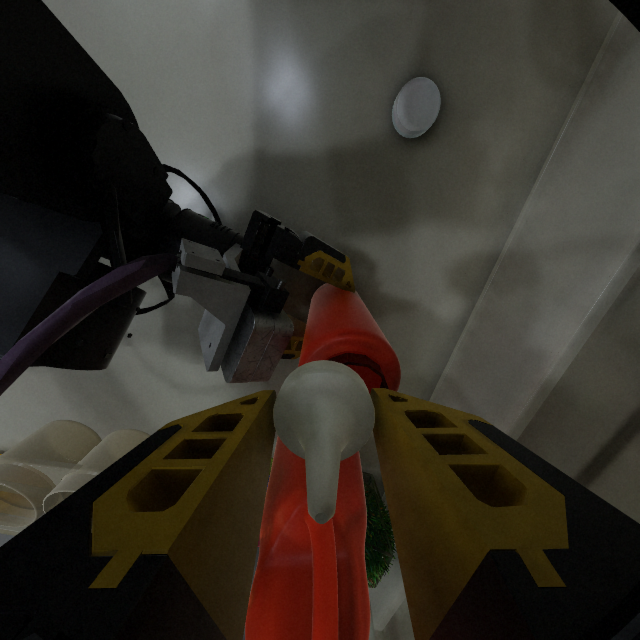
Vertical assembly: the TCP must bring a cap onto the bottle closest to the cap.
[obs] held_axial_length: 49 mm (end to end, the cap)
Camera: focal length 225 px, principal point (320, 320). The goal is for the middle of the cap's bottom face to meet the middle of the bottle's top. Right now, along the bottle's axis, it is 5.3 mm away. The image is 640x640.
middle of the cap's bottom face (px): (324, 402)
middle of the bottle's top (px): (351, 394)
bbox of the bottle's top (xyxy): [314, 362, 388, 423]
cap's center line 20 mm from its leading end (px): (323, 432)
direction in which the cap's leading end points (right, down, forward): [0.03, -0.16, 0.99]
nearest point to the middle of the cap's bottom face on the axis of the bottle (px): (353, 402)
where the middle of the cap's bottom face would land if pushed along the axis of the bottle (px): (323, 395)
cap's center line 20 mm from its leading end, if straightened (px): (324, 441)
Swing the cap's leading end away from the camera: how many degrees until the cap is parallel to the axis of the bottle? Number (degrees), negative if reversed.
-11
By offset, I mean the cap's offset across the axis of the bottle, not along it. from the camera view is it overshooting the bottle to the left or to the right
to the left
